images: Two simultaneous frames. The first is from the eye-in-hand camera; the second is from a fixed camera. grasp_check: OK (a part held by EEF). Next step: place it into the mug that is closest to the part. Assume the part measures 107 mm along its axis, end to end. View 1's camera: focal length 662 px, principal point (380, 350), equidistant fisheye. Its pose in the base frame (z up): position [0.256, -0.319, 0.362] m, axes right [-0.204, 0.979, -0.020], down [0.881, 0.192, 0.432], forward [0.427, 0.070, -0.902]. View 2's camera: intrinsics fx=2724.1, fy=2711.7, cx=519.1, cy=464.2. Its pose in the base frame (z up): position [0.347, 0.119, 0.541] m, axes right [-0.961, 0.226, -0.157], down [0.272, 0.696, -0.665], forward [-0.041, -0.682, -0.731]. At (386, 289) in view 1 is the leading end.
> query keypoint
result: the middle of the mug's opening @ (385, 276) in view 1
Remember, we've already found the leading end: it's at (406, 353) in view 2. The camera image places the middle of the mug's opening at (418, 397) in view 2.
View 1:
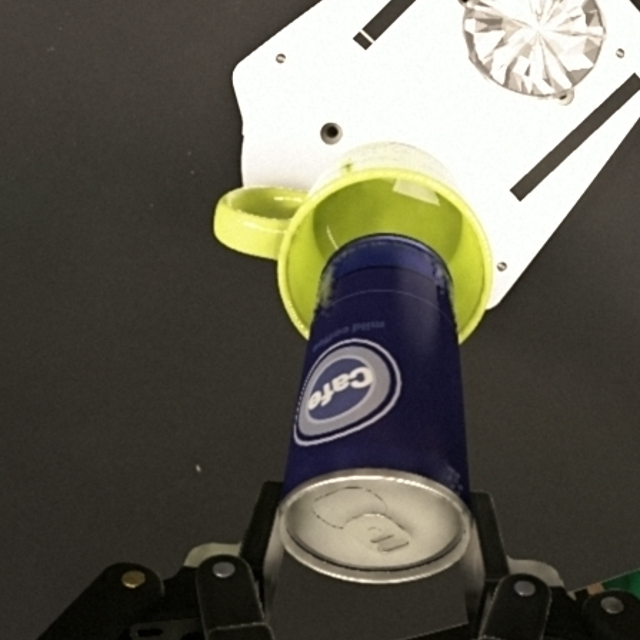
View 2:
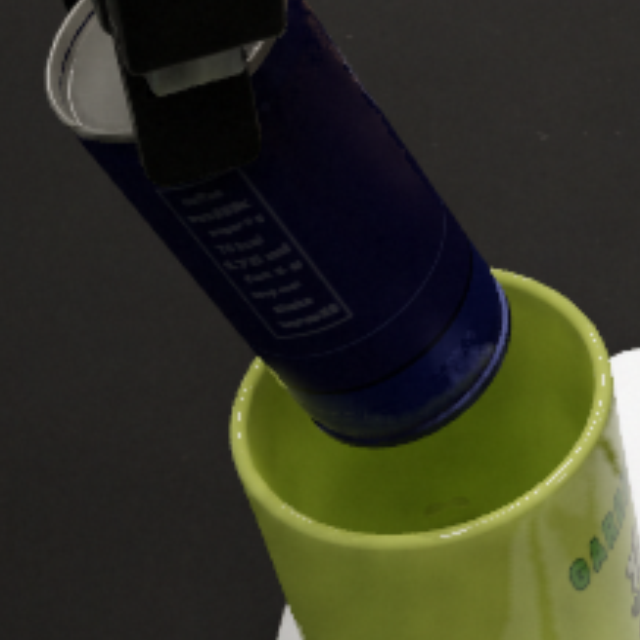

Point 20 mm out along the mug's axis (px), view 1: (384, 294)
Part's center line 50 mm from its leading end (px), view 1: (381, 383)
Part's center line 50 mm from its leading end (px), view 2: (300, 212)
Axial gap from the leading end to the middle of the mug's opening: 14.4 mm
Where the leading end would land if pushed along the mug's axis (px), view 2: (419, 398)
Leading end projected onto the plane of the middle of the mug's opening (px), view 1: (386, 276)
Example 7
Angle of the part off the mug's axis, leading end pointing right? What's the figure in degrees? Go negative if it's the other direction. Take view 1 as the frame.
0.5
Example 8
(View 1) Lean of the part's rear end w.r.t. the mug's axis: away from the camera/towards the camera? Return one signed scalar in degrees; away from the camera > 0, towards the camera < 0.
15.7
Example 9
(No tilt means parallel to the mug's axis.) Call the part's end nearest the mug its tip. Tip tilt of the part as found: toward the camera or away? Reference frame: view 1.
As found, the tip is tilted 15.7° toward the camera.
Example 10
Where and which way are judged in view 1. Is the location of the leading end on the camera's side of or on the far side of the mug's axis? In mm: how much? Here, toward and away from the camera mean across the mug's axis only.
Far side, 0.2 mm
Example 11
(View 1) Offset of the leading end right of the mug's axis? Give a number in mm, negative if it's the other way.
0.5
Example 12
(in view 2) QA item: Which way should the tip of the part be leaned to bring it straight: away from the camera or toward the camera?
The tip should be leaned 2.6° toward the camera.
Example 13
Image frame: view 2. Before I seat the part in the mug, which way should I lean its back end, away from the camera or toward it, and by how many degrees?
Away from the camera, by 2.6 degrees.
